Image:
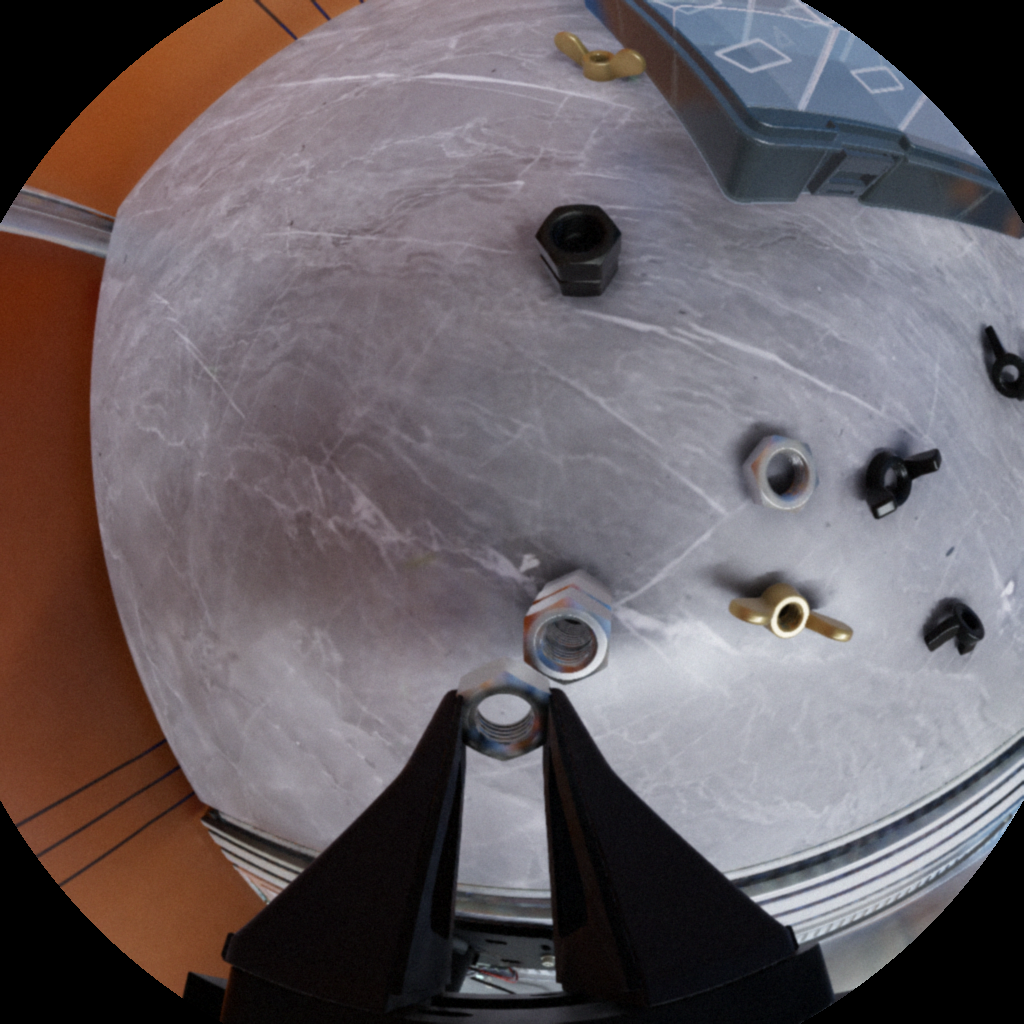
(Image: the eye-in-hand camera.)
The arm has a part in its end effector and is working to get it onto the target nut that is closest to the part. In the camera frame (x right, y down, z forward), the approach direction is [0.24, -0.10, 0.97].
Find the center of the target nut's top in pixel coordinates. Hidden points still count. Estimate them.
(564,645)
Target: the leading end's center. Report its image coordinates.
(503,699)
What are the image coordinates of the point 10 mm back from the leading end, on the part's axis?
(504,717)
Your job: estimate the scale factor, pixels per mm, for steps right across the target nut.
3.7
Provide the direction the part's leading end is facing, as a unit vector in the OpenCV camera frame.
[-0.03, -0.02, 1.00]
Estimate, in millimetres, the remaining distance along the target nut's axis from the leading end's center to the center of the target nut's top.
8.8 mm
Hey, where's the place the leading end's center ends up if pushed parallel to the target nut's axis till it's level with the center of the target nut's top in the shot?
(511,683)
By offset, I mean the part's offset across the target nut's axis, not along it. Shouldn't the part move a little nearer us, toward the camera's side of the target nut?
Yes
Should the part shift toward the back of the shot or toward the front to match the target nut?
Toward the front
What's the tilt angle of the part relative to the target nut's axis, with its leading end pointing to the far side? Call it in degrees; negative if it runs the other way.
9
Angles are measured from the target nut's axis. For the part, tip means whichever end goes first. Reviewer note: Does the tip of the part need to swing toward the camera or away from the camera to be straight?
The tip needs to swing 9° toward the camera.
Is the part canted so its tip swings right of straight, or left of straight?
Left
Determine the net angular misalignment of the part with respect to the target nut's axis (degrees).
16°
